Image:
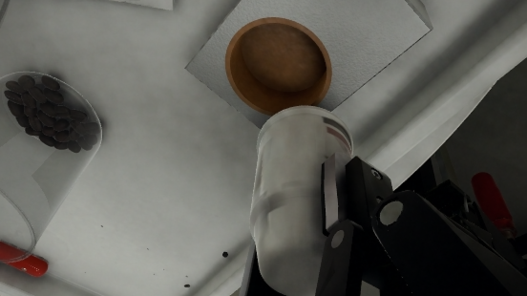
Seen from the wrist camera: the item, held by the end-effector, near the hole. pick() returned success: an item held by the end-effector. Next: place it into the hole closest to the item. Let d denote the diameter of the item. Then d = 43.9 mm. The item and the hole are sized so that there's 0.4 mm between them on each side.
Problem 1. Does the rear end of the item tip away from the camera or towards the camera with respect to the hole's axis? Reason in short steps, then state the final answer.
If it were straight, the item would be seen about 38° from end-on
It's seen about 34° from end-on
Its rear end leans 38 - 34 = 4° towards the camera, so its leading end points away from the camera
=> towards
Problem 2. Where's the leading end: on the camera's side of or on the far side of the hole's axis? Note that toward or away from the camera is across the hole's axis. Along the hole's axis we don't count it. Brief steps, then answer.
Leading end at (305, 146), hole at (277, 71)
Gap along the axis ≈ 19.1 mm
Pushed straight in, it lands at (309, 123)
Its miss has a component of 41.1 px away from the camera
Scale that way ≈ 1.81 px/mm
Offset = 41.1 / 1.81 = 22.7 mm
=> far side
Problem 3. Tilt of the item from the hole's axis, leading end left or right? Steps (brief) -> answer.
Leading end at (305, 146)
50 mm back along its center line: (304, 226)
If it were straight, that would be at (288, 230)
The difference has a component of 14.2 px right
At about 2.8 px/mm, that's 14.2 / 2.8 = 5.1 mm
Its rear end leans asin(5.1 / 50) = 6° that way, so its leading end points left
=> left
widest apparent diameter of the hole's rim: 99 px
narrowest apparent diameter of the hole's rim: 87 px
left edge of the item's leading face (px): (258, 136)
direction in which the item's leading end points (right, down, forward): [0.00, -0.58, 0.81]
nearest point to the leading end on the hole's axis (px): (269, 92)
